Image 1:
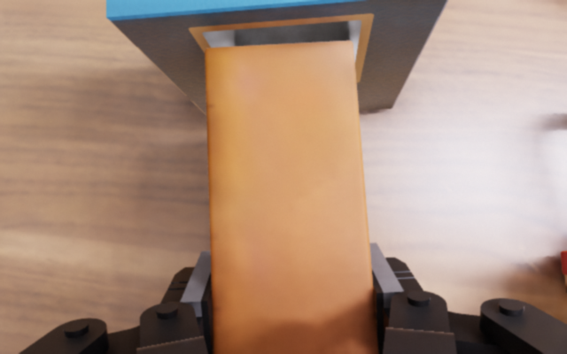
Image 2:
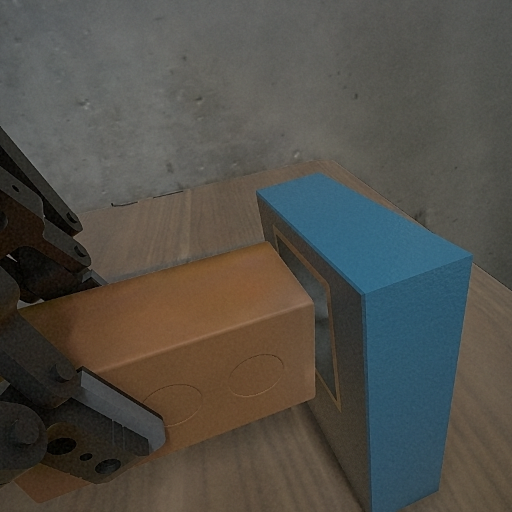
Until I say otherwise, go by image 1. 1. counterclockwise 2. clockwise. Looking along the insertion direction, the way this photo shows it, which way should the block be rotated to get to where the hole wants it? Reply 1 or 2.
1
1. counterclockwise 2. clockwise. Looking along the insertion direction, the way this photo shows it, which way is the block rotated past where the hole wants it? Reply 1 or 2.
2
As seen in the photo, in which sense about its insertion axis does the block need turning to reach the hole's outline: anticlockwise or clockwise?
anticlockwise
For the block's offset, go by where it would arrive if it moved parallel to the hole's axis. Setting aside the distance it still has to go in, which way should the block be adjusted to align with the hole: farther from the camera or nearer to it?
Nearer
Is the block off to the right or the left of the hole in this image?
The left
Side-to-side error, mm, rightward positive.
-3 mm
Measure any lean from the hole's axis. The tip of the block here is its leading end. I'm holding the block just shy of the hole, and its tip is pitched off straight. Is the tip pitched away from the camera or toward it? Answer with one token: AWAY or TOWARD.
AWAY
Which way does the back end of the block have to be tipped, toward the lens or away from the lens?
Away from the lens
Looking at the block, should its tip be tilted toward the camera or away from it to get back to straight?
toward
